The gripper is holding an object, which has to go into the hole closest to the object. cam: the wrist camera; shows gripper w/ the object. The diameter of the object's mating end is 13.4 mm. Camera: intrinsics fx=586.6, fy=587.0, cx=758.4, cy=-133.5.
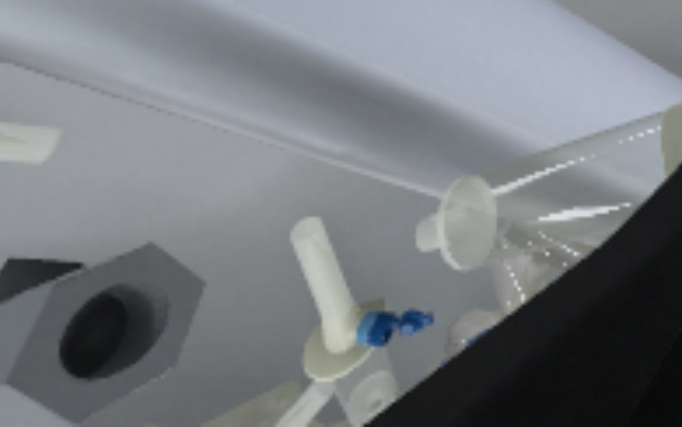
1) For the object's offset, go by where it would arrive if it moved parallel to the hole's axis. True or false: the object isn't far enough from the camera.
False
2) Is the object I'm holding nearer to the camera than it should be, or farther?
It's farther than it should be.
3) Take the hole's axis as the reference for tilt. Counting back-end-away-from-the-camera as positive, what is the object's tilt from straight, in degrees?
14 degrees
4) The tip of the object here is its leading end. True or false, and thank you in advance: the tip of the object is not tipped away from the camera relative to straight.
True
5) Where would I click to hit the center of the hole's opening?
(117, 327)
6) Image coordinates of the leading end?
(426, 234)
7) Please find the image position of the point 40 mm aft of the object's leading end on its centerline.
(660, 163)
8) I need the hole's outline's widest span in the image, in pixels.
127 px
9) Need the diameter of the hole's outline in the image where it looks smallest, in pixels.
78 px
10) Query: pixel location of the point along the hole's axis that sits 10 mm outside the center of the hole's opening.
(147, 318)
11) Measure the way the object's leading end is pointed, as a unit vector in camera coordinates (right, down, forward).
[-0.94, 0.32, 0.08]
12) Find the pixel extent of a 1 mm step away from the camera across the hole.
7.6
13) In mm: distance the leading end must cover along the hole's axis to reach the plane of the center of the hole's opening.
75.4 mm
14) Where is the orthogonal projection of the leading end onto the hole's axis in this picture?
(387, 247)
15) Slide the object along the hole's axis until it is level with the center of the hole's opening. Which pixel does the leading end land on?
(162, 312)
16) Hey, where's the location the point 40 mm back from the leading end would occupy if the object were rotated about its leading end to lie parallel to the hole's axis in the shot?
(627, 174)
